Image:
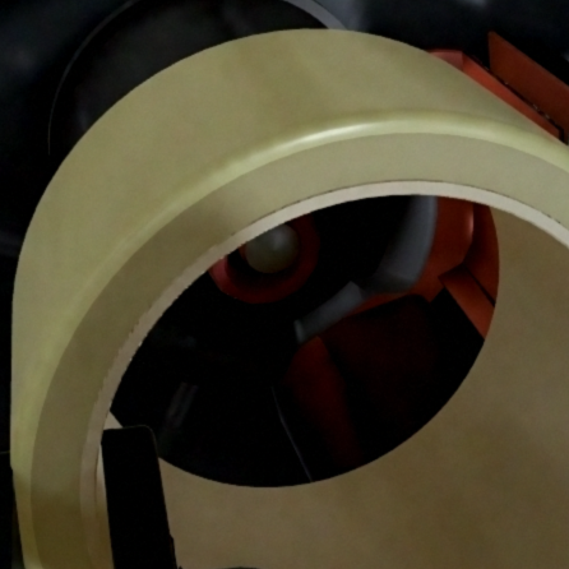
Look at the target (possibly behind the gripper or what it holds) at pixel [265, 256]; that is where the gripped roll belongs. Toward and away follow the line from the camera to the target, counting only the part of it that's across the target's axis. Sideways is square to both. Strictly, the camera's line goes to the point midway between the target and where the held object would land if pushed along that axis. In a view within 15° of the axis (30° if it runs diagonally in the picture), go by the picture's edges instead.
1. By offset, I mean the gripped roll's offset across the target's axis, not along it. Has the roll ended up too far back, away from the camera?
No

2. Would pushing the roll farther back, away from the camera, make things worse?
No

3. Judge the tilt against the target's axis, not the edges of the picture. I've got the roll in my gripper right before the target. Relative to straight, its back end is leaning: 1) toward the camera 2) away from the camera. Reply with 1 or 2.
1

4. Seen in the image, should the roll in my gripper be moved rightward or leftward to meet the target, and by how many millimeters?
Leftward, 2.0 mm

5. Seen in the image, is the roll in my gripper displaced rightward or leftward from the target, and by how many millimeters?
Rightward, 2.0 mm
